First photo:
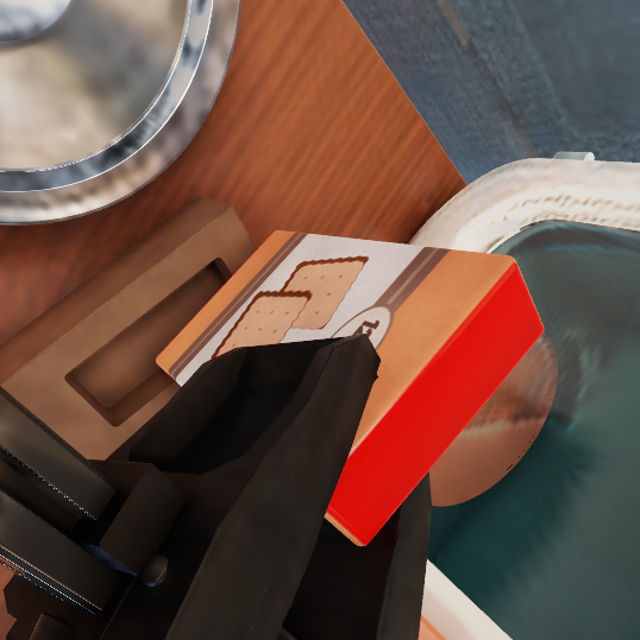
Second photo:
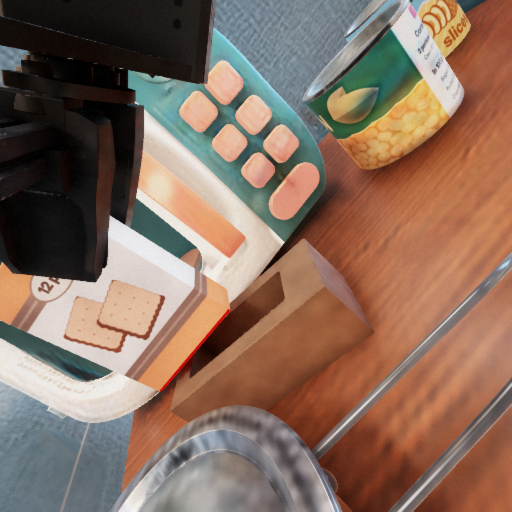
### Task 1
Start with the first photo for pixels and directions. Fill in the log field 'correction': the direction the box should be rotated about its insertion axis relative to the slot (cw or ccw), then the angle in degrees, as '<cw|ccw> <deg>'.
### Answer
cw 7
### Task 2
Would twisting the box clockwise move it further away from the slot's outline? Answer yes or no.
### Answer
No
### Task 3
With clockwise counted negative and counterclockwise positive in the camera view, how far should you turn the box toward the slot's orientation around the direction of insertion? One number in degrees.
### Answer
-7°
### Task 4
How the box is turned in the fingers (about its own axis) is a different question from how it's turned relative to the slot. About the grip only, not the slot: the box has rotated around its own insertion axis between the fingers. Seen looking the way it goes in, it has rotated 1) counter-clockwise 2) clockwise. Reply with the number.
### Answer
1
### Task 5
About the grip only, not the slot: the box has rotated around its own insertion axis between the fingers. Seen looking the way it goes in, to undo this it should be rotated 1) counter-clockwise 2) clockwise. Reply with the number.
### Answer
2
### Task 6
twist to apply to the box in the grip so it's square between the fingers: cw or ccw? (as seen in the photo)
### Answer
cw
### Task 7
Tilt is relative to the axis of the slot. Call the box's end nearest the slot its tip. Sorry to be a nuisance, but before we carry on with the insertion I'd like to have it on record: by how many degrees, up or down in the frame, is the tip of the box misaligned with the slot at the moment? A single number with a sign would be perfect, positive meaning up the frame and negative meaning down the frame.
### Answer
-6°
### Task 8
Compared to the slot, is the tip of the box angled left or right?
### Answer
Left.
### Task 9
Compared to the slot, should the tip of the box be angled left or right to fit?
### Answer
Right.
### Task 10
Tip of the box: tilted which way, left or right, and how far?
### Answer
3° to the left
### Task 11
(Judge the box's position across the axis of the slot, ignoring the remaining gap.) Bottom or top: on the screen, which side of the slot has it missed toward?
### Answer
top
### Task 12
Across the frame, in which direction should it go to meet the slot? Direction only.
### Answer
left
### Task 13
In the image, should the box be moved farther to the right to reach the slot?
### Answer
No
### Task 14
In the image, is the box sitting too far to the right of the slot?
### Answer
Yes
